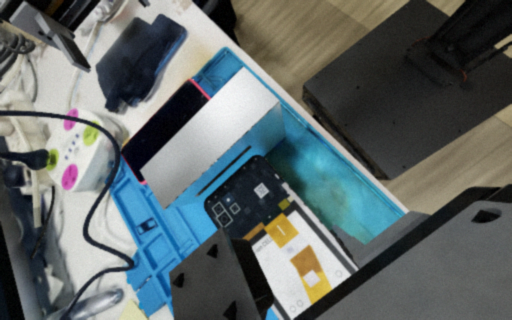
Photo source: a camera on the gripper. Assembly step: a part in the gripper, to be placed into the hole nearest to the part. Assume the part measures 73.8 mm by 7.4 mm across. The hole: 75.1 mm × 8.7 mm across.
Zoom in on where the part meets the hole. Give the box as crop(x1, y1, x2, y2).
crop(110, 90, 340, 320)
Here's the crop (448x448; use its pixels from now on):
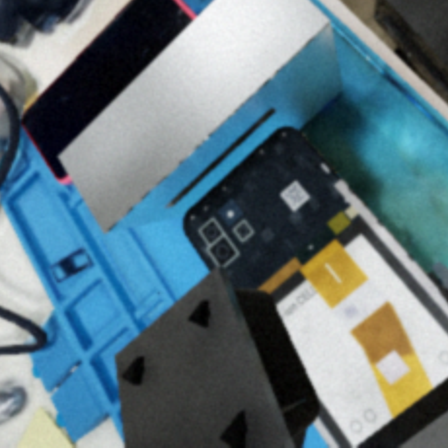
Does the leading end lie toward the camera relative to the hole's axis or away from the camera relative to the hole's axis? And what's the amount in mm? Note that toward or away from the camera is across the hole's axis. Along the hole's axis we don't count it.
Unclear from this view: somewhere between 14.0 mm toward and 1.0 mm toward. A closer look or another angle would help.
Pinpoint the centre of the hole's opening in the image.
(220, 159)
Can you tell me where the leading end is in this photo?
(233, 171)
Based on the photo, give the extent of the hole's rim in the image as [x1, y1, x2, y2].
[162, 106, 276, 208]
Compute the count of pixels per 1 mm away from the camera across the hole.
0.6
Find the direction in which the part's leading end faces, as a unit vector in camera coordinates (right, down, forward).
[-0.63, -0.73, 0.25]
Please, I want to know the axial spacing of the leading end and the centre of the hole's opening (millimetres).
10.5 mm
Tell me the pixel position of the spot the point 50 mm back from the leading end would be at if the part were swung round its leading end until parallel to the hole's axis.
(300, 257)
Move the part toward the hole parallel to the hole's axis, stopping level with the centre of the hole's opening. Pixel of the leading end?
(220, 154)
